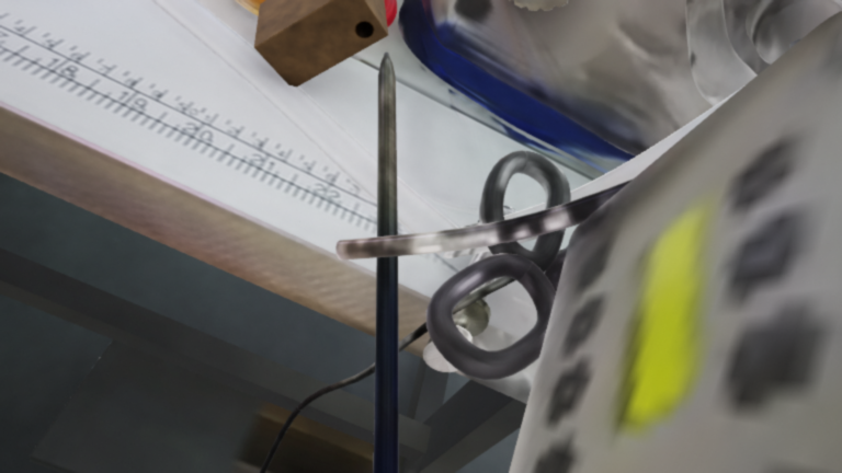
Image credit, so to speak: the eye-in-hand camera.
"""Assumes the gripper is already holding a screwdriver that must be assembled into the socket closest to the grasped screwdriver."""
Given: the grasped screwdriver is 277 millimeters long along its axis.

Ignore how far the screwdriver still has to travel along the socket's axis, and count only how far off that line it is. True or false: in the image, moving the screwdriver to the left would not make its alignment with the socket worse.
True
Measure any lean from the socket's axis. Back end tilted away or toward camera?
away
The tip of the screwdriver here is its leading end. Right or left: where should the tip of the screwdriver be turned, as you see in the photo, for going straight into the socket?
left
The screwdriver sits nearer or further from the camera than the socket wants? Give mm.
Nearer, 2.6 mm.
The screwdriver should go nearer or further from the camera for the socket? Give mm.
Further, 2.6 mm.
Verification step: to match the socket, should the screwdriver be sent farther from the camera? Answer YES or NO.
YES
